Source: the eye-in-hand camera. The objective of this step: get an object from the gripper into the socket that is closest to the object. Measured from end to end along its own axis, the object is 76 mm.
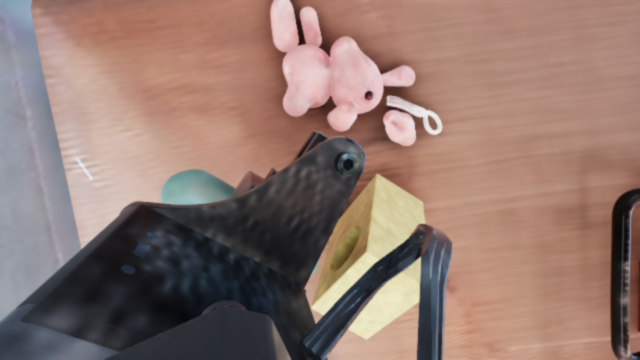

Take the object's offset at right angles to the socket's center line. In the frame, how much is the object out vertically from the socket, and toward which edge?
15.7 mm, toward the bottom edge

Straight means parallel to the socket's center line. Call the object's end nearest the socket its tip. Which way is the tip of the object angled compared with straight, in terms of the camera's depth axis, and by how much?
Away from the camera, 10.4°
